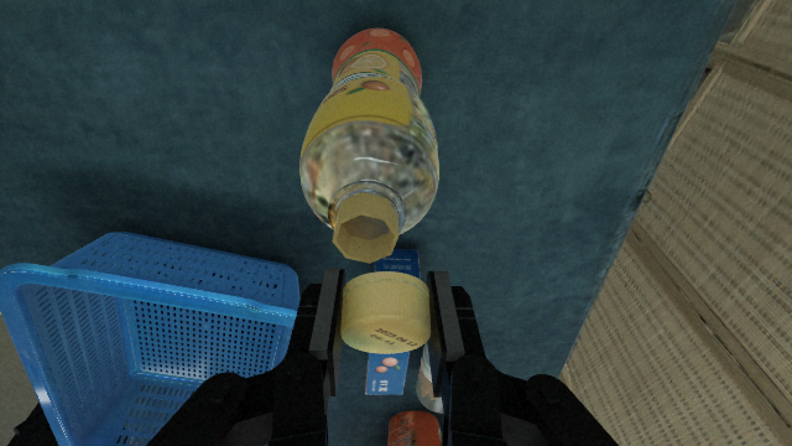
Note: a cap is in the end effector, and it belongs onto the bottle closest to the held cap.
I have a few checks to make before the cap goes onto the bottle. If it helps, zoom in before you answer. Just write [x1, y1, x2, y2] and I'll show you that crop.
[300, 190, 500, 390]
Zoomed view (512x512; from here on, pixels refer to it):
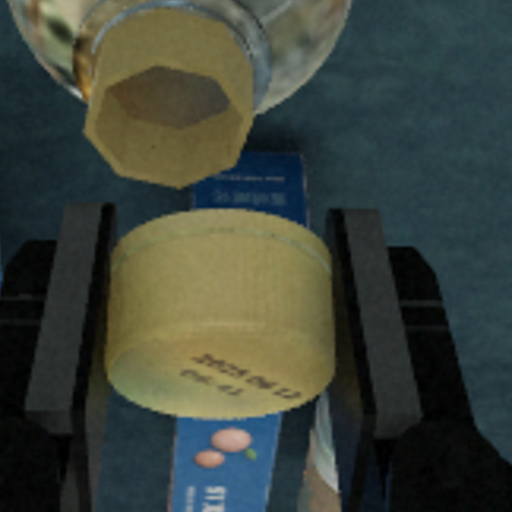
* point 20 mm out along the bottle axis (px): [161, 221]
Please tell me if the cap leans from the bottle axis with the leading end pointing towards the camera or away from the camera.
towards
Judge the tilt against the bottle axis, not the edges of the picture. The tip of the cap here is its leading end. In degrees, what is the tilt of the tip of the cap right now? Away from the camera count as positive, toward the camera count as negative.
-14.7°
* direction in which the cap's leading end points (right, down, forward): [-0.01, -0.79, 0.62]
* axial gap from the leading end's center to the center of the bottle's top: 19.1 mm
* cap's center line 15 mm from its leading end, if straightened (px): [220, 352]
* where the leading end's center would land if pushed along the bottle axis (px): [221, 172]
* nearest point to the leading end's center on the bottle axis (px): [161, 216]
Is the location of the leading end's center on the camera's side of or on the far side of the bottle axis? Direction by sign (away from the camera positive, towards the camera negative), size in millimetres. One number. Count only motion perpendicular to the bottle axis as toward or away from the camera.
9.1
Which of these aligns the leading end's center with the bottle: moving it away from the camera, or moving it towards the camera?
towards
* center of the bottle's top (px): [168, 125]
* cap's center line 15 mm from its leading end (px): [220, 367]
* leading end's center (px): [221, 264]
